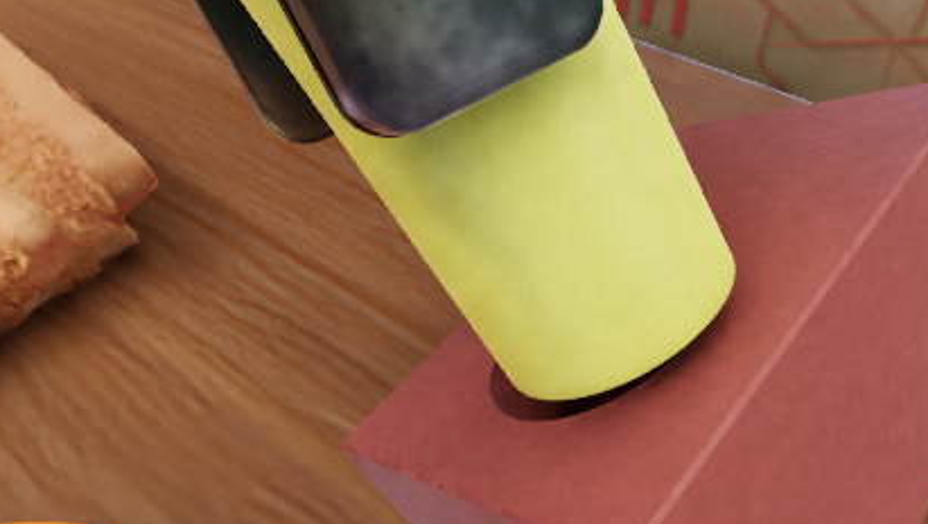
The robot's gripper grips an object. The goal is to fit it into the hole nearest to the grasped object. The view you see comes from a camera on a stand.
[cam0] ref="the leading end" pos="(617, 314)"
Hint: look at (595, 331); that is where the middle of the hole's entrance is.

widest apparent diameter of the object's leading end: 252 px
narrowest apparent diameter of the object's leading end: 116 px
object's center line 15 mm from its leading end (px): (555, 208)
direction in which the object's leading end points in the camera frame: [0.47, 0.74, 0.49]
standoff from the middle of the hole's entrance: 3 mm
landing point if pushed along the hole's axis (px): (629, 333)
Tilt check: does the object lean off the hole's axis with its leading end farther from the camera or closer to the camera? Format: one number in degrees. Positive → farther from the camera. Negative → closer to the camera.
-1.1
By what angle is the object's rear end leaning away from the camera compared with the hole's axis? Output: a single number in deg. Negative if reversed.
1.1
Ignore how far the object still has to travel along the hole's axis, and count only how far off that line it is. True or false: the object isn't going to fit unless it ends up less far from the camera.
False
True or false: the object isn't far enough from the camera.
True
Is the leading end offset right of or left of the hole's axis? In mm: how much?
3 mm right
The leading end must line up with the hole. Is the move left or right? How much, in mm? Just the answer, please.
3 mm left
